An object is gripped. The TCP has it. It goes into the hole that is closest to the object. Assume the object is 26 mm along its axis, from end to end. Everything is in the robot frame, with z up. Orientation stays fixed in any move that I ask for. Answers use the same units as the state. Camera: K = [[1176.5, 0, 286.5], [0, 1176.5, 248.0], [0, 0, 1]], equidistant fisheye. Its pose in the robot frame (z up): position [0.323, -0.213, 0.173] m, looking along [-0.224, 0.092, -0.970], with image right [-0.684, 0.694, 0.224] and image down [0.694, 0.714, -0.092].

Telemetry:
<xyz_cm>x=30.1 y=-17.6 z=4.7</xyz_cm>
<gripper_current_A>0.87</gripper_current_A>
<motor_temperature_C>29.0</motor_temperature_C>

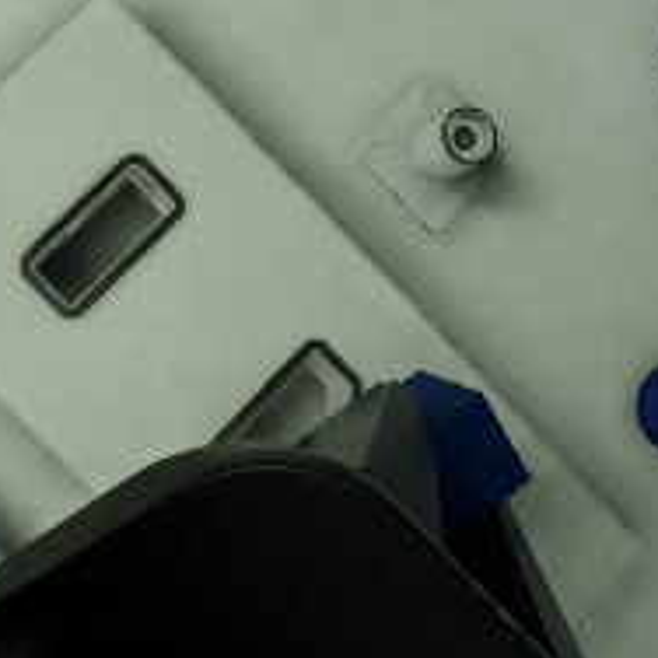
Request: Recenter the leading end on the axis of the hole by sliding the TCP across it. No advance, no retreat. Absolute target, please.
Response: x=30.2 y=-17.9 z=4.7

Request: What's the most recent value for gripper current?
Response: 0.87 A

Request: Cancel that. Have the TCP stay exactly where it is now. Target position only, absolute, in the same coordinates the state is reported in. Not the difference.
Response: x=30.1 y=-17.6 z=4.7
